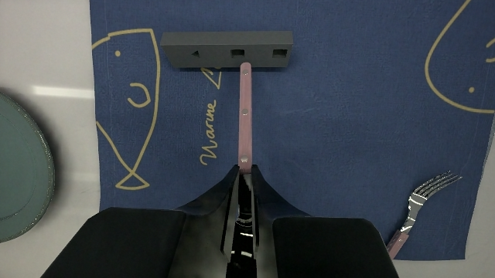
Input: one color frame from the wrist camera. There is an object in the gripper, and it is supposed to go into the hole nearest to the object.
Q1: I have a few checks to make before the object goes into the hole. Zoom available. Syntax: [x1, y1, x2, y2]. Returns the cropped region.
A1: [190, 20, 290, 120]
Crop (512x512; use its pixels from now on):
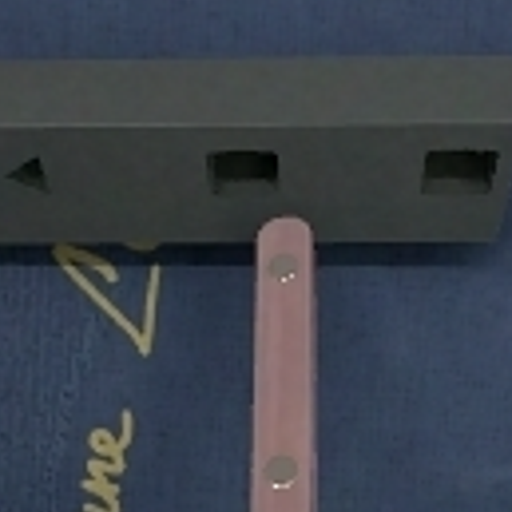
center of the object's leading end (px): [286, 228]
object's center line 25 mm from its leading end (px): [285, 328]
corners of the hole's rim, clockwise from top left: [204, 151], [277, 150], [280, 197], [211, 197]
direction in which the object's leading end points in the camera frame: [0.01, -0.95, 0.31]
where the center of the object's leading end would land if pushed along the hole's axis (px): [288, 177]
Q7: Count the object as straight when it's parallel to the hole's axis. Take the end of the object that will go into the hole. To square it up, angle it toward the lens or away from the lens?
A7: Away from the lens
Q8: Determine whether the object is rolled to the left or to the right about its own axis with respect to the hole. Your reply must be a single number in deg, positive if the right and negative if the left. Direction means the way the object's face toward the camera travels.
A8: -6
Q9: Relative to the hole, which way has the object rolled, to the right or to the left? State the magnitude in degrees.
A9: 6° left
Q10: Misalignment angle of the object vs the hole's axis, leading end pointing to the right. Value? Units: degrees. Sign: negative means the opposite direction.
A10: -1
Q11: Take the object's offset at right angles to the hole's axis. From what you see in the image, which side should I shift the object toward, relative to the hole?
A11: The left
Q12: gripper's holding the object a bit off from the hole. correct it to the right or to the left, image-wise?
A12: to the left
